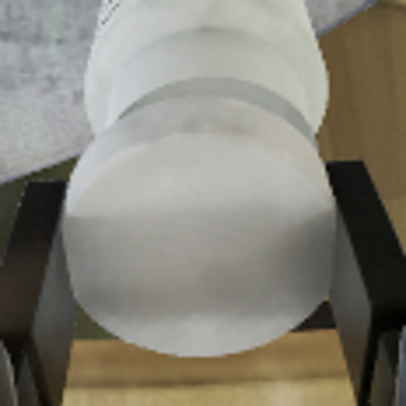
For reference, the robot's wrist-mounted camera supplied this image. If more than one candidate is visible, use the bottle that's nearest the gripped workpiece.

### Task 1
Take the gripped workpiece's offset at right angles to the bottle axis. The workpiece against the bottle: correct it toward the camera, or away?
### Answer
toward the camera

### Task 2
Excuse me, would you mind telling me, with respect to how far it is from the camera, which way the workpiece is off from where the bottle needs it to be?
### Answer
Too far from the camera

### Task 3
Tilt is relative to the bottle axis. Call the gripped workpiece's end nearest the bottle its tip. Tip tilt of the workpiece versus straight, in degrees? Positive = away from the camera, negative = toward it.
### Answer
+7.6°

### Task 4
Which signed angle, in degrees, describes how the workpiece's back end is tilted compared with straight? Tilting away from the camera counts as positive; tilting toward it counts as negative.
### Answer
-7.6°

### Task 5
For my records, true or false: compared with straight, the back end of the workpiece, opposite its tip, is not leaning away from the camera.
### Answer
True

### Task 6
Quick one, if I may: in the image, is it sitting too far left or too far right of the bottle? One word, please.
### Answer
left

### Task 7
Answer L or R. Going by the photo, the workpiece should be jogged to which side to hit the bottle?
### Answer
R

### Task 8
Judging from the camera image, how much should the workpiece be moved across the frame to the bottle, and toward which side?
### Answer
2.3 mm toward the right
